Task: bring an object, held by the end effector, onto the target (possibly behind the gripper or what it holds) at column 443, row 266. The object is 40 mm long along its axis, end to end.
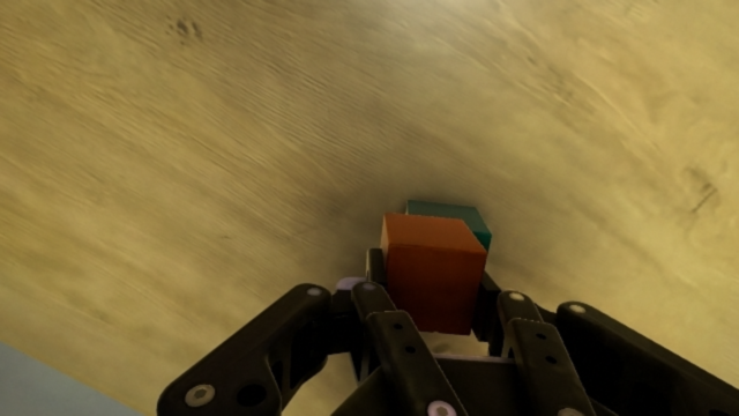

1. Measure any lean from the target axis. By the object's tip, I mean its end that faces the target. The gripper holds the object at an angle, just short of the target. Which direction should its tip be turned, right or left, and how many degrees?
Right, 5 degrees
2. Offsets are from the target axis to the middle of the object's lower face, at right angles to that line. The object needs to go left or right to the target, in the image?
Right
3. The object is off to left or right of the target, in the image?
Left
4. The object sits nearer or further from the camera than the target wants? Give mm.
Nearer, 28.3 mm.
